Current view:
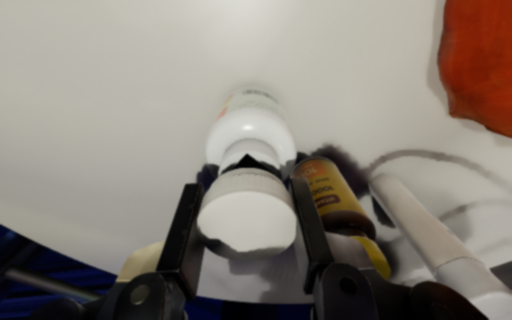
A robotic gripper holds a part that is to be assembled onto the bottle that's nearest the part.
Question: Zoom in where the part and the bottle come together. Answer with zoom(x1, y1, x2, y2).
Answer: zoom(150, 100, 300, 250)
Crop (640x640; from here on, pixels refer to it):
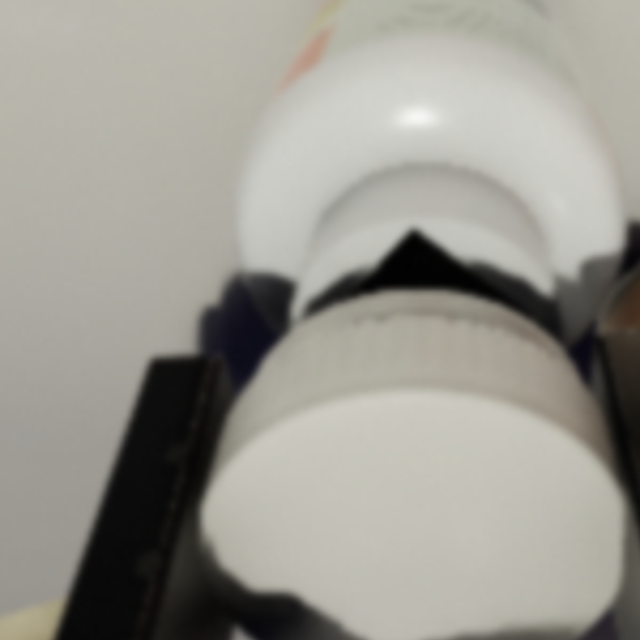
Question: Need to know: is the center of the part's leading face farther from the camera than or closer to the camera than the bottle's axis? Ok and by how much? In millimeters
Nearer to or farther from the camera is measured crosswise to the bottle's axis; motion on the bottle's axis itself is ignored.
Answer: 3.2 mm farther
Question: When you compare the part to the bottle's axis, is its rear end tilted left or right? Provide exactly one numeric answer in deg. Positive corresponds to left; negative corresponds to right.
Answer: -1
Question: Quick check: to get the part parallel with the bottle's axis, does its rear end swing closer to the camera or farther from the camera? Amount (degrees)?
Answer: 1° closer
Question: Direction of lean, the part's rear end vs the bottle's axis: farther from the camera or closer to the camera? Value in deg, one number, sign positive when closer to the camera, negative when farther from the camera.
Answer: -1
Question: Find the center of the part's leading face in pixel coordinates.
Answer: (417,431)
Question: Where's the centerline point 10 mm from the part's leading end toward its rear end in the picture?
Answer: (416,503)
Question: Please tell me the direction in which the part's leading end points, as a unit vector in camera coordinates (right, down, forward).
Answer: [-0.02, -0.52, 0.85]
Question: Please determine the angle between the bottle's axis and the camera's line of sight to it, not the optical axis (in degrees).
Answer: 36
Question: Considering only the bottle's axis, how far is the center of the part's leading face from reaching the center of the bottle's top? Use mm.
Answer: 12.6 mm
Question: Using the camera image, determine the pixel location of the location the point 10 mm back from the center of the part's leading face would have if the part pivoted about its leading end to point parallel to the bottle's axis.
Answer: (414,502)
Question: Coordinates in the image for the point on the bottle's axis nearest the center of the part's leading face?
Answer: (423,409)
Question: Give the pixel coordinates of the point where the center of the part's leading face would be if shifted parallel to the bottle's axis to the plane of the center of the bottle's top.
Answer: (421,359)
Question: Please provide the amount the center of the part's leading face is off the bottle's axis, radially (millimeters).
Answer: 3.2
